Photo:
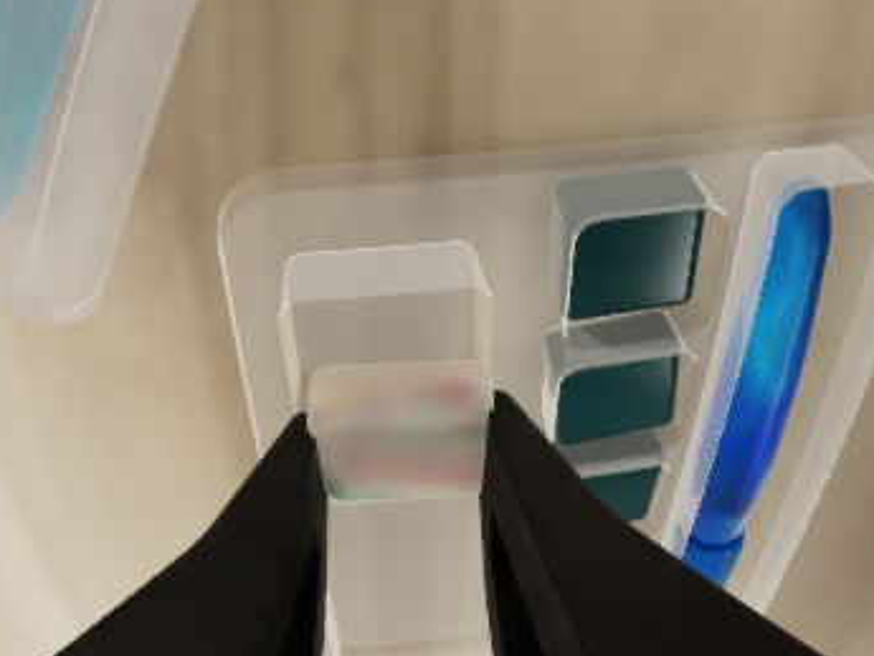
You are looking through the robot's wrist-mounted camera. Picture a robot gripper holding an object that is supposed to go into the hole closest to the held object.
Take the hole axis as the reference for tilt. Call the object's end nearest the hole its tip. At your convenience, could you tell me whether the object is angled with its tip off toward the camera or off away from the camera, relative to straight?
Toward

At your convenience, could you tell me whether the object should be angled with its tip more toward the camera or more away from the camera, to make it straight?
Away

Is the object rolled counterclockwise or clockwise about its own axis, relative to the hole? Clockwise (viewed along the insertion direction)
counterclockwise

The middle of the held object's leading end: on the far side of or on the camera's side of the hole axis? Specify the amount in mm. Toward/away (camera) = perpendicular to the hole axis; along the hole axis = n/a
9.5 mm to the camera's side

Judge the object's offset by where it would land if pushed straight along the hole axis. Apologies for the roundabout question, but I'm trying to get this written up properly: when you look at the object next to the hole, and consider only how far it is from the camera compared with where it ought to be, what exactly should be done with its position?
Move it farther from the camera

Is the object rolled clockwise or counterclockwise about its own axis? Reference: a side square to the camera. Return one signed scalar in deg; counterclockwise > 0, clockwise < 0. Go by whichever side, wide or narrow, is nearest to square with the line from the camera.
3.0

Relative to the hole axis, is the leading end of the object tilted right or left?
right

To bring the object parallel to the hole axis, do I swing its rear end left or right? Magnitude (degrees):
5.4 degrees right

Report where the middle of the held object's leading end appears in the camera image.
(403,399)

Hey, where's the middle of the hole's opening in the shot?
(389,368)

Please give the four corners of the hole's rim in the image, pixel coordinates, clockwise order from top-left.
(275,304), (496,287), (489,420), (295,437)

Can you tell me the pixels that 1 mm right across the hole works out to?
7.1

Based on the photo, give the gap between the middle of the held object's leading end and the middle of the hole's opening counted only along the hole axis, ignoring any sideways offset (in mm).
14.8

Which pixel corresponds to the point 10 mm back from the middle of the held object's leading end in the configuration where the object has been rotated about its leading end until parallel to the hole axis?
(412,462)

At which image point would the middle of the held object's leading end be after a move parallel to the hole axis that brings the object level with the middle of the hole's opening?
(392,319)
